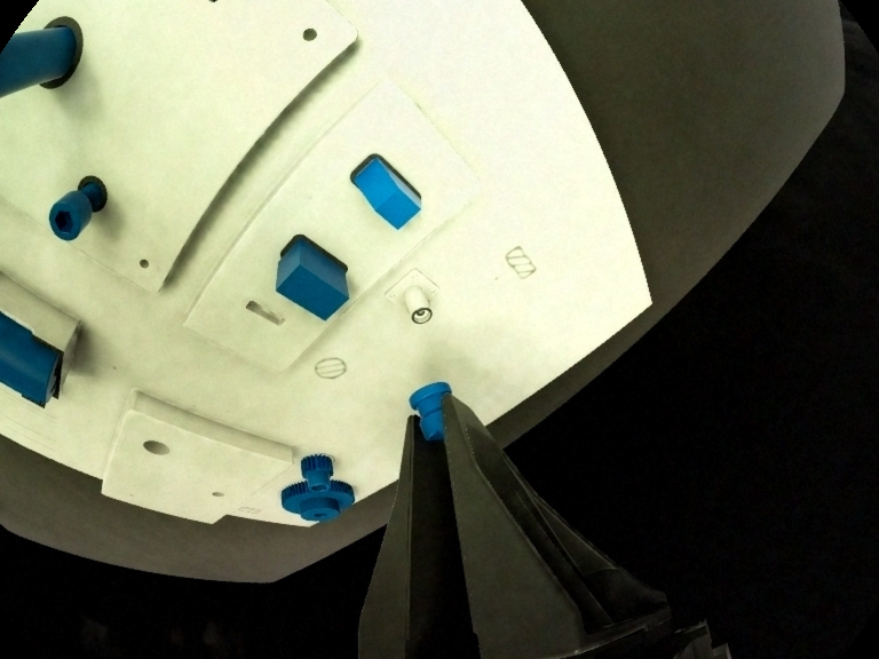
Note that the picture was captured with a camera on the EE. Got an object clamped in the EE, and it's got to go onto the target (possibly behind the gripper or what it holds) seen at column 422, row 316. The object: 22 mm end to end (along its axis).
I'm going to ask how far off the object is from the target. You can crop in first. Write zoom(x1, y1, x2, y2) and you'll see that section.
zoom(320, 260, 510, 450)
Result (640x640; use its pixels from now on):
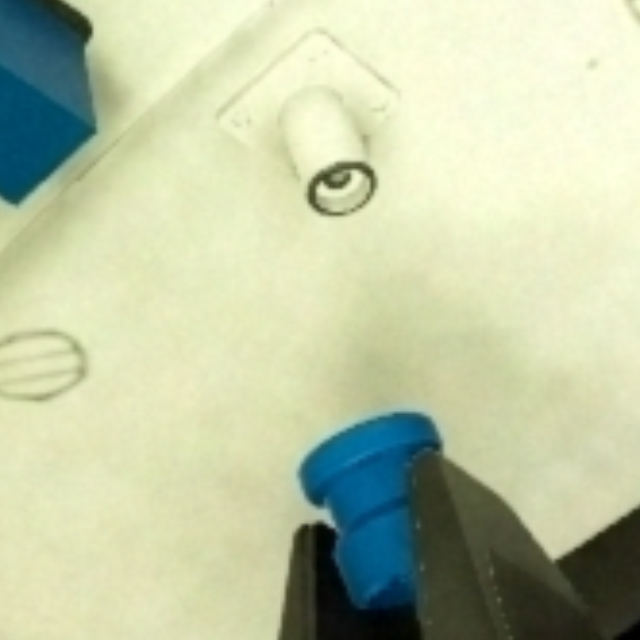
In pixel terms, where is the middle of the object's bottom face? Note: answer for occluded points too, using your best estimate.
(364, 446)
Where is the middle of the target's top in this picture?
(342, 191)
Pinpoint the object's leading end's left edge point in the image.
(295, 474)
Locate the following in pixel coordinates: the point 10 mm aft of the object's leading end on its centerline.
(402, 536)
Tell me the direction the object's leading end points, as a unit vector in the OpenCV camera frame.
[-0.37, -0.81, 0.45]
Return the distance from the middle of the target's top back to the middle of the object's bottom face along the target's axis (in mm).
32.6 mm
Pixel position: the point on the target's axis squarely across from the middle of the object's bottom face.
(429, 411)
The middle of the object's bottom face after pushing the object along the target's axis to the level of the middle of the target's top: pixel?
(287, 223)
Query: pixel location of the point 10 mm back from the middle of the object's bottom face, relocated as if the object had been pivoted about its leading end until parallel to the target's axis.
(393, 529)
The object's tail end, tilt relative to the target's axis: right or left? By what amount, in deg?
Right, 3°
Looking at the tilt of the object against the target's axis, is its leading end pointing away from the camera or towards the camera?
Towards
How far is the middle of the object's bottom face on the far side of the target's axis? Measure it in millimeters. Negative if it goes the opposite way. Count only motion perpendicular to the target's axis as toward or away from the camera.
+1.8
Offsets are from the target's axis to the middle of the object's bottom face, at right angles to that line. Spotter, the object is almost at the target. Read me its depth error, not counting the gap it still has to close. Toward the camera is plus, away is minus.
-1.8 mm
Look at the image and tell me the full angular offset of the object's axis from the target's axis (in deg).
15°
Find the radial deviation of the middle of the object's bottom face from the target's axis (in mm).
7.5 mm
